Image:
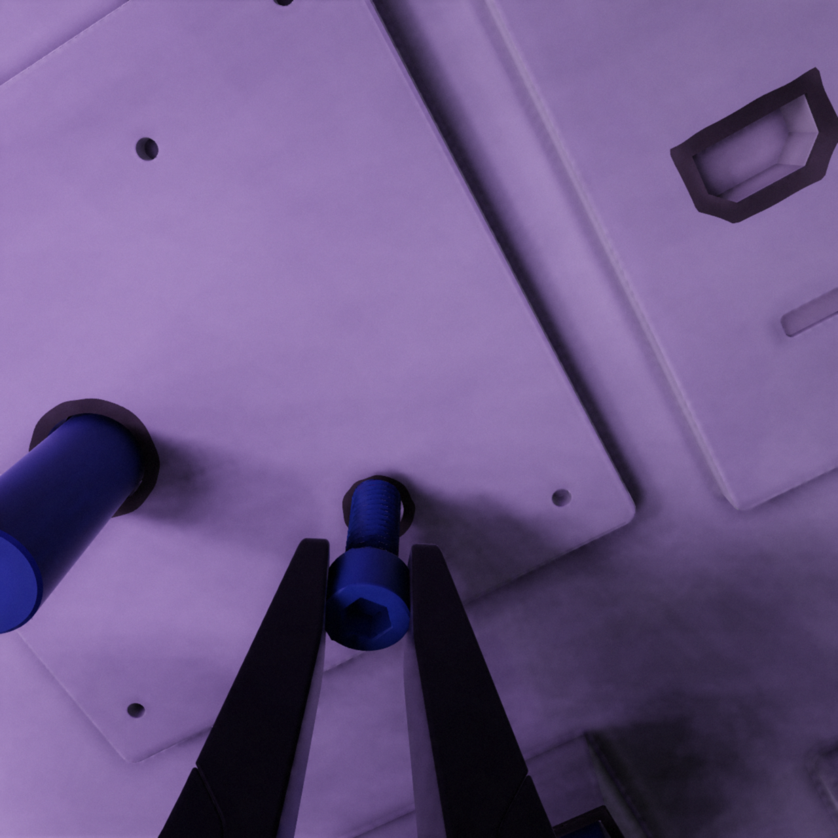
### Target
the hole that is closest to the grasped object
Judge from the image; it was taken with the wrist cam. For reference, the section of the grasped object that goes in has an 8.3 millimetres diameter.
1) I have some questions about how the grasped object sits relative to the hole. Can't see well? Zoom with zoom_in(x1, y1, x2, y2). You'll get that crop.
zoom_in(270, 390, 490, 610)
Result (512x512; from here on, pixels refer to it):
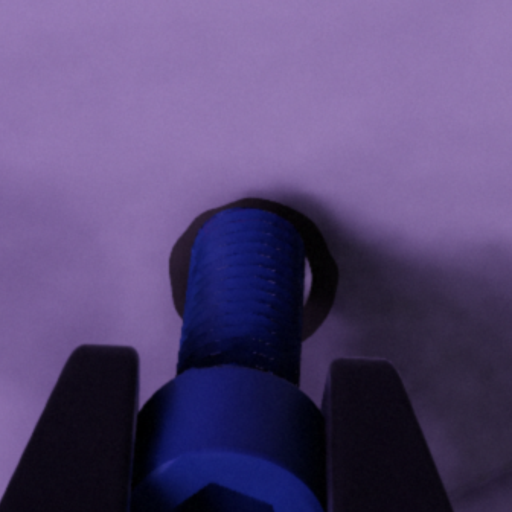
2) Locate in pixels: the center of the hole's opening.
[252, 279]
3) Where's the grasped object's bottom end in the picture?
[249, 248]
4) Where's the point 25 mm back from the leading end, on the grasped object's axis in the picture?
[227, 487]
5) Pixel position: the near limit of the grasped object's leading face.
[253, 201]
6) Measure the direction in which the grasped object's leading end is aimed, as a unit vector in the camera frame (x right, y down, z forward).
[0.01, -0.50, 0.87]
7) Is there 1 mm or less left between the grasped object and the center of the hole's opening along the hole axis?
no
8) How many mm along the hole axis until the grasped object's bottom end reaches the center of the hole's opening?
4 mm
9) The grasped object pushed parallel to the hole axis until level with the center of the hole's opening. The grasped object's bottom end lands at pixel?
[251, 223]
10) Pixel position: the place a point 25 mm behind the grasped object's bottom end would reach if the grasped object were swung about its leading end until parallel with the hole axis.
[231, 421]
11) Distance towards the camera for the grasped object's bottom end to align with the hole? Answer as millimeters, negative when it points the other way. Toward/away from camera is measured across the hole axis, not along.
-5
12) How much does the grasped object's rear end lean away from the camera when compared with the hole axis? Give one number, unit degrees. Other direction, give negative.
11
